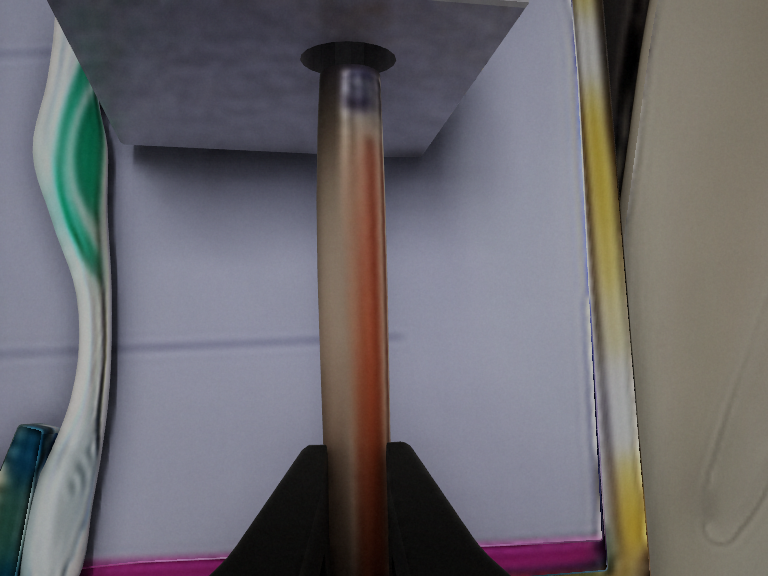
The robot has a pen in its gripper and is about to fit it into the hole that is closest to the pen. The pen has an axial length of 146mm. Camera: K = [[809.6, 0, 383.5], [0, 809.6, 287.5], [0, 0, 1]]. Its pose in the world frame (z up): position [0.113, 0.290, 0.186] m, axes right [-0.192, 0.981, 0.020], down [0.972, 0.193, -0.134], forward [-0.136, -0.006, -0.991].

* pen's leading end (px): [349, 74]
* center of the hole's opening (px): [348, 60]
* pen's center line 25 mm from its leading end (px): [352, 233]

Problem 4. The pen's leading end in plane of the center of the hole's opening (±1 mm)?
no
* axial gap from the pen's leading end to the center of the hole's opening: 3 mm
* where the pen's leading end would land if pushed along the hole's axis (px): [349, 55]
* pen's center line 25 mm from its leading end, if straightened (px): [348, 234]

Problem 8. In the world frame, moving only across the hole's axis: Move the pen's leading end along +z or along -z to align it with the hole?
-z

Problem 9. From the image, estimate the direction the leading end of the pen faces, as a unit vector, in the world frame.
[-0.98, -0.22, -0.02]

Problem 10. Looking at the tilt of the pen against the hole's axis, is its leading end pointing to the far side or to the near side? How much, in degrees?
0.9° to the far side

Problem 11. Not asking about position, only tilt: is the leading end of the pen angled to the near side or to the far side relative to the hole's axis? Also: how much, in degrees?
0.9° to the far side

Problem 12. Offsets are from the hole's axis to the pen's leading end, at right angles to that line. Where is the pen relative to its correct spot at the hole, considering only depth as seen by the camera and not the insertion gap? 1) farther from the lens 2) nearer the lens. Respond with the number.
2

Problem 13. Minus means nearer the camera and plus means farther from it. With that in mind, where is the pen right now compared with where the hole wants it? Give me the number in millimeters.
-2 mm

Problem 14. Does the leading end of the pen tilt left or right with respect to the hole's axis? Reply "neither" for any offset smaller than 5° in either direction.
neither

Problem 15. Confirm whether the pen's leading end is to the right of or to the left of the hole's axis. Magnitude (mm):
0 mm
